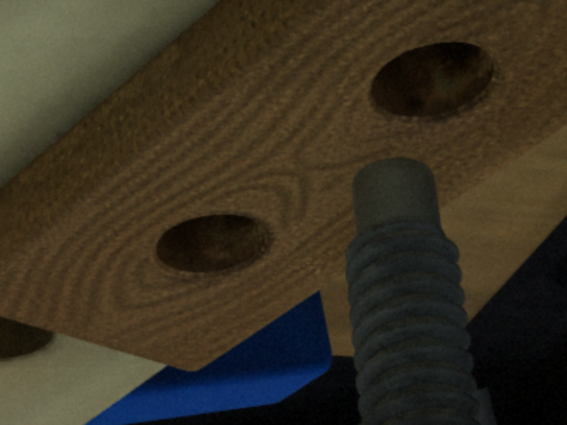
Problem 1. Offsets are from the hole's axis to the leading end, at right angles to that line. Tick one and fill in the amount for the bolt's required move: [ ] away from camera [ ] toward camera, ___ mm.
Away from camera, 4.3 mm
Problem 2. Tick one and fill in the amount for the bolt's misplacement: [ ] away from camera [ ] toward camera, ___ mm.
Toward camera, 4.3 mm
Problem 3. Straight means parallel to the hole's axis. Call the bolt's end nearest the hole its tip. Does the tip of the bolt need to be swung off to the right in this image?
No.
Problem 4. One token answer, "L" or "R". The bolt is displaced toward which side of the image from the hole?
L
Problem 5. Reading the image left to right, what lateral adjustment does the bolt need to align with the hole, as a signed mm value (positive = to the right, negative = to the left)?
+6.4 mm
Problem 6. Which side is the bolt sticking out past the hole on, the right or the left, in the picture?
left
